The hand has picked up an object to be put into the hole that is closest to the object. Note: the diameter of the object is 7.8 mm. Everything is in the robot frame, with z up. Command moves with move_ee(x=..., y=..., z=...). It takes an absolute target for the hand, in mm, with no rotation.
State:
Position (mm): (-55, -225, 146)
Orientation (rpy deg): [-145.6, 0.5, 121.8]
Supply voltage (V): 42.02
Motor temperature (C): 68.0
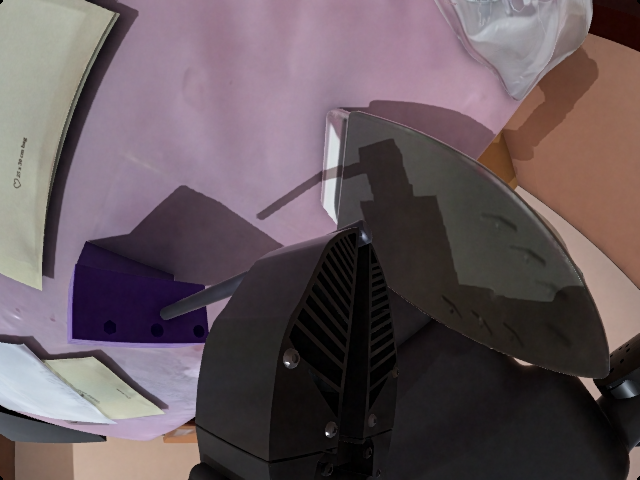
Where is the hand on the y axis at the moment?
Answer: -225
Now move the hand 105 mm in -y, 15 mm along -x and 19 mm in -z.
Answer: move_ee(x=-70, y=-330, z=127)
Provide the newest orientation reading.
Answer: [-145.6, 0.5, 121.8]
